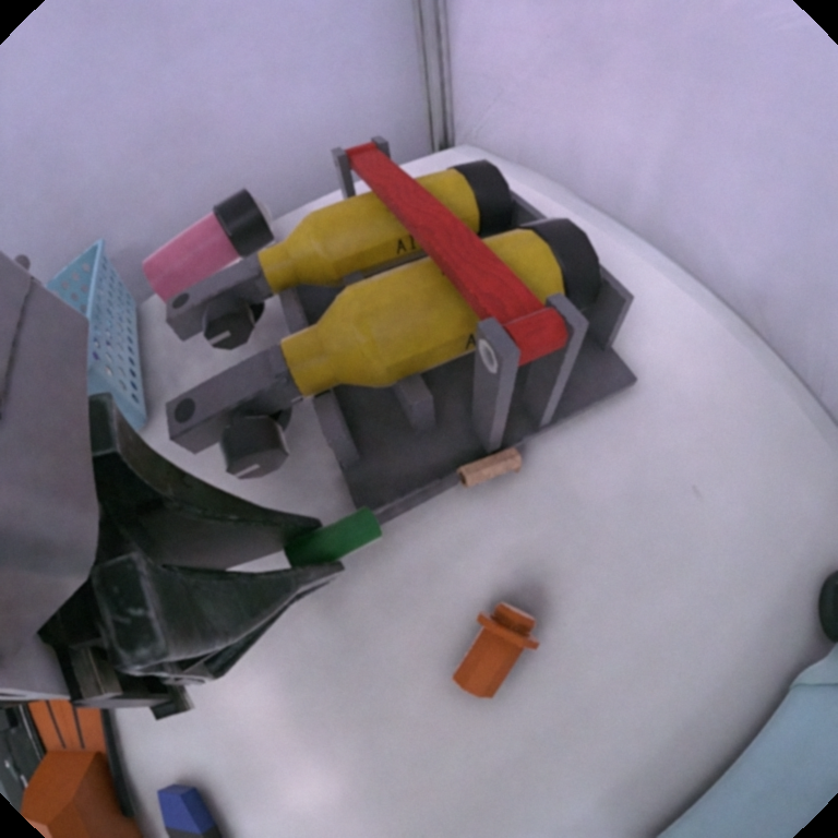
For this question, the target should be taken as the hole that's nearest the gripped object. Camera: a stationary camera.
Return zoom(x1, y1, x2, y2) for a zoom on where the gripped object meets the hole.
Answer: zoom(410, 410, 520, 520)
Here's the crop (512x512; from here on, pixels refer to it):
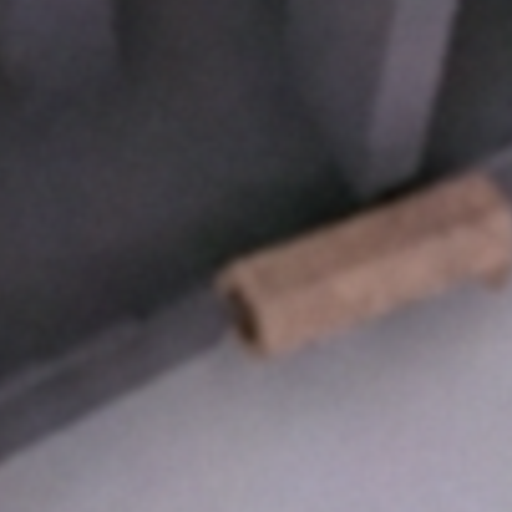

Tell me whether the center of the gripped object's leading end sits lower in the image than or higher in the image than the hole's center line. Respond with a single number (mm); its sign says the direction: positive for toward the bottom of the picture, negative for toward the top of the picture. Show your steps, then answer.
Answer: Leading end at (233, 307), hole at (242, 315)
Gap along the axis ≈ 1.3 mm
Pushed straight in, it lands at (244, 303)
Its miss has a component of 10.5 px toward the top of the picture
Scale that way ≈ 9.0 px/mm
Offset = 10.5 / 9.0 = 1.2 mm
Answer: -1.2

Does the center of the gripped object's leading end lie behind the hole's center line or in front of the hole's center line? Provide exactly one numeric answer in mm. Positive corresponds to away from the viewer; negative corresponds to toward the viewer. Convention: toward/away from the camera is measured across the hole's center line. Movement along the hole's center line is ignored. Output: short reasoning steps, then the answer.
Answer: Leading end at (233, 307), hole at (242, 315)
Gap along the axis ≈ 1.3 mm
Pushed straight in, it lands at (244, 303)
Its miss has a component of 5.8 px toward the viewer
Scale that way ≈ 3.37 px/mm
Offset = 5.8 / 3.37 = 1.7 mm
Answer: -1.7

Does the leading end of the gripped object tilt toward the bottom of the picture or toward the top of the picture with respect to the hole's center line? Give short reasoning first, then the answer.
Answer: Leading end at (233, 307)
20 mm back along its center line: (80, 389)
If it were straight, that would be at (68, 367)
The difference has a component of 24.9 px toward the bottom of the picture
At about 9.38 px/mm, that's 24.9 / 9.38 = 2.7 mm
Its back end leans asin(2.7 / 20) = 8° that way, so its leading end points toward the top of the picture
Answer: Up

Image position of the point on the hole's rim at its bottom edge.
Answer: (252, 343)
